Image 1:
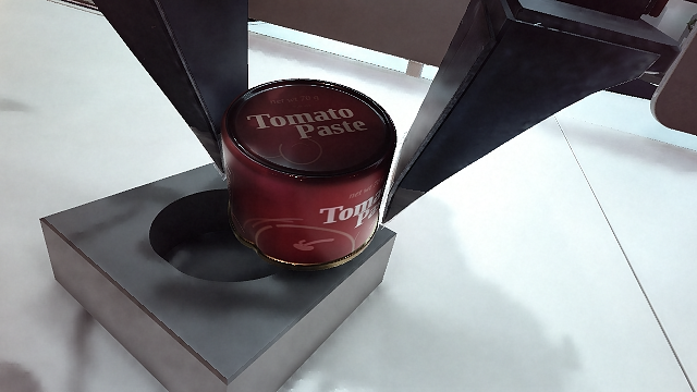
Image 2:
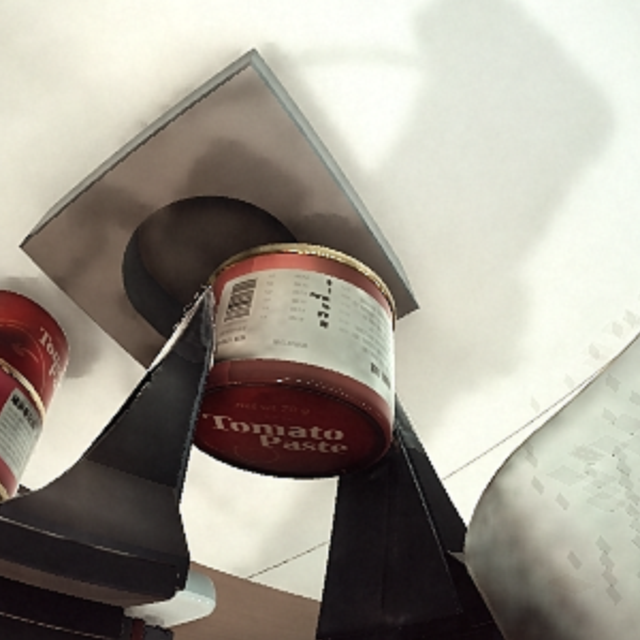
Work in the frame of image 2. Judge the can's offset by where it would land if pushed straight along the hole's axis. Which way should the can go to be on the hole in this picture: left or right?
left

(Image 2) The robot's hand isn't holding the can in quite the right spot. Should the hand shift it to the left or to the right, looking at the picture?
It should shift it to the left.

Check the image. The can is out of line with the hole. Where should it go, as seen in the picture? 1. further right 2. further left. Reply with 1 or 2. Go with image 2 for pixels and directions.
2

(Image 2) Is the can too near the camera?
No

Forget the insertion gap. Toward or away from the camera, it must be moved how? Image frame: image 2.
Toward the camera

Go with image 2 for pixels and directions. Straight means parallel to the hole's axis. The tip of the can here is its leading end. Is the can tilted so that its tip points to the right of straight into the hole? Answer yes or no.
yes

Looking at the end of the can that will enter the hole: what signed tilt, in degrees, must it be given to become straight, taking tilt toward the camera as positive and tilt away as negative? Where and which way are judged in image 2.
-13°
